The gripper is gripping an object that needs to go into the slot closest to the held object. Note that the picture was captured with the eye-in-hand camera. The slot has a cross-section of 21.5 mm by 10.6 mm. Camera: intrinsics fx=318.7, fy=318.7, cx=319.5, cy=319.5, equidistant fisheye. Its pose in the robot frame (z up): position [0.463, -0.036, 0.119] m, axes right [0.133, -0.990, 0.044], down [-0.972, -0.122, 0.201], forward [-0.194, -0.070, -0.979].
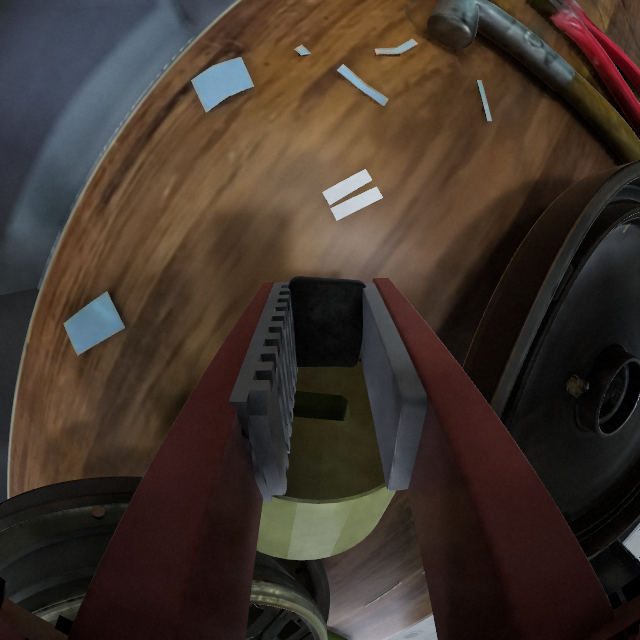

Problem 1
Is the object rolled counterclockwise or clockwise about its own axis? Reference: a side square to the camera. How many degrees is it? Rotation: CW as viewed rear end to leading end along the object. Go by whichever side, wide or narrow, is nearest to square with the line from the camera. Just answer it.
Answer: Counterclockwise, 3°

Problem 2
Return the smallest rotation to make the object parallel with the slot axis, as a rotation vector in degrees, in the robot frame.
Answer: [1, 0, -5]

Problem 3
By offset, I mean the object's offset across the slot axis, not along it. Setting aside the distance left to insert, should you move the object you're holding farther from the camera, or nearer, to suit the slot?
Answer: Farther

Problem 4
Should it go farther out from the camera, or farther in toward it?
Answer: Farther out from the camera, 1.0 mm.

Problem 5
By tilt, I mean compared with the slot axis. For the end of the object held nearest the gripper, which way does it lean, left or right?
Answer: left

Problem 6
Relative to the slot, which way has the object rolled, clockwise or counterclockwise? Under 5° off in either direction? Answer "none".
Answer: none

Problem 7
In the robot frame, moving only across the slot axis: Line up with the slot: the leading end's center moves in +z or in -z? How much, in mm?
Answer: -z, 1.2 mm

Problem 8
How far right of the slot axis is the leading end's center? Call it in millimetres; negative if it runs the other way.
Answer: 2.2

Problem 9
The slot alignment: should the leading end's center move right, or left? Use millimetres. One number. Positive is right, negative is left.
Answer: -2.2
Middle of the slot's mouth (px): [309, 404]
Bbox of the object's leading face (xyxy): [292, 359, 357, 371]
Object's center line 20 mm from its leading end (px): [329, 285]
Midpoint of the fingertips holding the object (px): [327, 320]
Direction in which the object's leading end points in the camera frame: [-0.04, 0.90, 0.43]
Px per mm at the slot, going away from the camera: 2.4
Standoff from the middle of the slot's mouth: 13.8 mm
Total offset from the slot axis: 2.4 mm
